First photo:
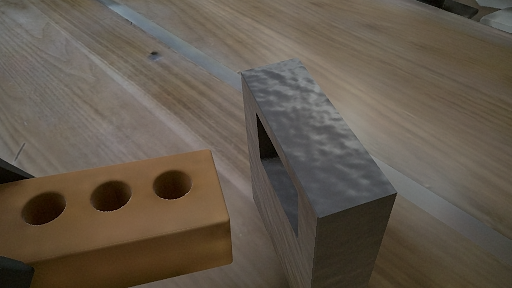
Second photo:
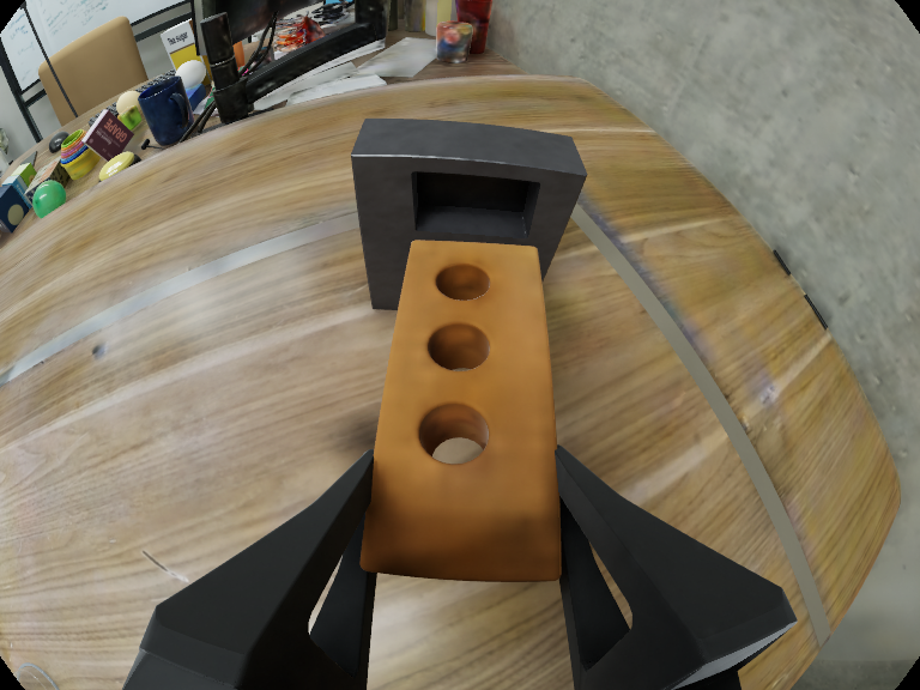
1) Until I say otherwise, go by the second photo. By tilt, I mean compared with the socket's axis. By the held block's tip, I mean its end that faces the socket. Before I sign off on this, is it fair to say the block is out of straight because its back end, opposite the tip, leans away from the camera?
No
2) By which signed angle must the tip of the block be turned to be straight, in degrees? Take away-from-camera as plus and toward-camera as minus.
-5°
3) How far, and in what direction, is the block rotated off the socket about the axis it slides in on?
5 degrees counterclockwise
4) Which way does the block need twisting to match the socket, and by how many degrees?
Clockwise, 5°
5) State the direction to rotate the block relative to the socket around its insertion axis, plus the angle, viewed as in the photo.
clockwise, 5°
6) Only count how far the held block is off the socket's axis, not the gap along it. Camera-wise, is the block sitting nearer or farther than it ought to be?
farther
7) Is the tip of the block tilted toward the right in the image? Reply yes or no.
yes
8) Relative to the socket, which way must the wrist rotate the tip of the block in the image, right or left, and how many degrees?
Left, 3 degrees
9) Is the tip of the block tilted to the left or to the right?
The tip is tilted to the right.
